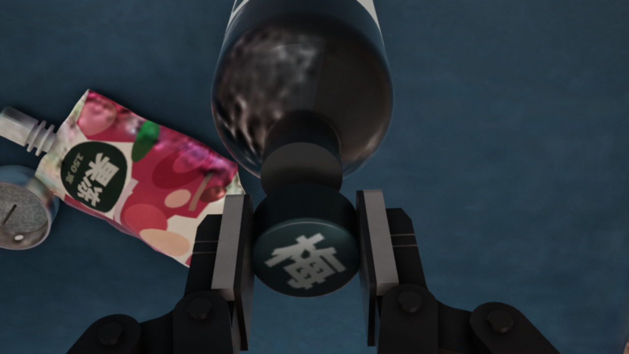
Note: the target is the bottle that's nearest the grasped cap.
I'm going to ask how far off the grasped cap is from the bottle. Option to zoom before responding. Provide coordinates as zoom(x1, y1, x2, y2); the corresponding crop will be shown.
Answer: zoom(220, 110, 410, 300)
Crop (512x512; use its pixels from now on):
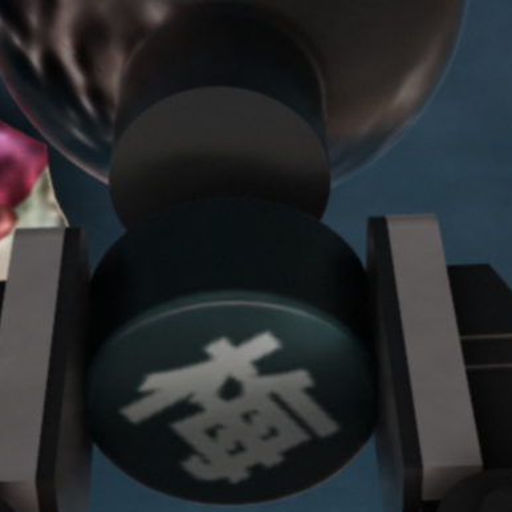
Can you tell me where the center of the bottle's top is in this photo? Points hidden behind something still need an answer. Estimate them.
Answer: [220, 183]
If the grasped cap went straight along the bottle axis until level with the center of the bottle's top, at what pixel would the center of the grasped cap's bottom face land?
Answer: [230, 240]
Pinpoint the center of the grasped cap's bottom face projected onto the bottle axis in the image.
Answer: [218, 248]
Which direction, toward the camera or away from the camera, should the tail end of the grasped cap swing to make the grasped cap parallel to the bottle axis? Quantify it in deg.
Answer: toward, 6 degrees
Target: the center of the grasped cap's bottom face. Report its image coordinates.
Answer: [229, 306]
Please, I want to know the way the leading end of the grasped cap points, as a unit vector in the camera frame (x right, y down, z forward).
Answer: [-0.03, -0.62, 0.78]
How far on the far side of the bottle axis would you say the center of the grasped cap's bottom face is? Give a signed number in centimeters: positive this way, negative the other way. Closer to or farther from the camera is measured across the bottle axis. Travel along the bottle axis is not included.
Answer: 0.74
